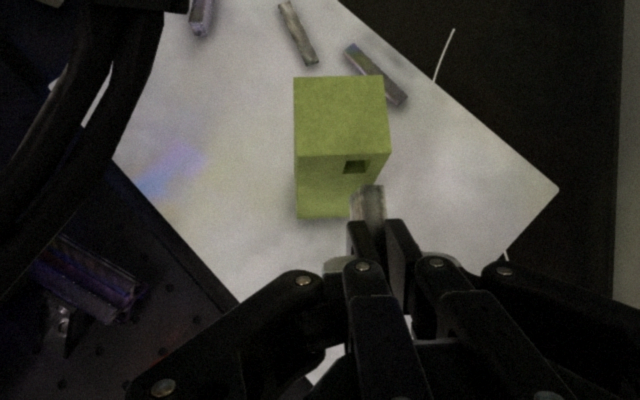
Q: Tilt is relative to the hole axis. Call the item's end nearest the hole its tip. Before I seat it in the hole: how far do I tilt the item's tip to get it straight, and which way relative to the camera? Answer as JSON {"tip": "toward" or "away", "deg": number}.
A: {"tip": "toward", "deg": 5.0}
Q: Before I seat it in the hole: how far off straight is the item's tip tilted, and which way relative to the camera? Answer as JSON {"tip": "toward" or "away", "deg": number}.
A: {"tip": "away", "deg": 5.0}
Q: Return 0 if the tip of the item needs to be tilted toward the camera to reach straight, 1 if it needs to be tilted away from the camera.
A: 0
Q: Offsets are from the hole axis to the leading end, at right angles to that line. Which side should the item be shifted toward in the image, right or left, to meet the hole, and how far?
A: Left, 3.0 mm
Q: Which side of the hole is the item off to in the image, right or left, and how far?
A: Right, 3.0 mm
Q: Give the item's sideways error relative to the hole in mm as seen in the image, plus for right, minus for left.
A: +3.0 mm
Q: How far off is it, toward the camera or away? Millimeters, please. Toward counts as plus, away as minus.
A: -3.2 mm
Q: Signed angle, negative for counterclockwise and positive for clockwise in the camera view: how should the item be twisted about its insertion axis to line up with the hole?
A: -15.4°
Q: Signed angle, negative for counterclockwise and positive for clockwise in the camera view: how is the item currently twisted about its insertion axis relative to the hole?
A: 15.4°
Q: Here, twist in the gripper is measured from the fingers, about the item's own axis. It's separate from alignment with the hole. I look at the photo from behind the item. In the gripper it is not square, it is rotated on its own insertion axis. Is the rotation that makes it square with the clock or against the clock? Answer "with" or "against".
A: against
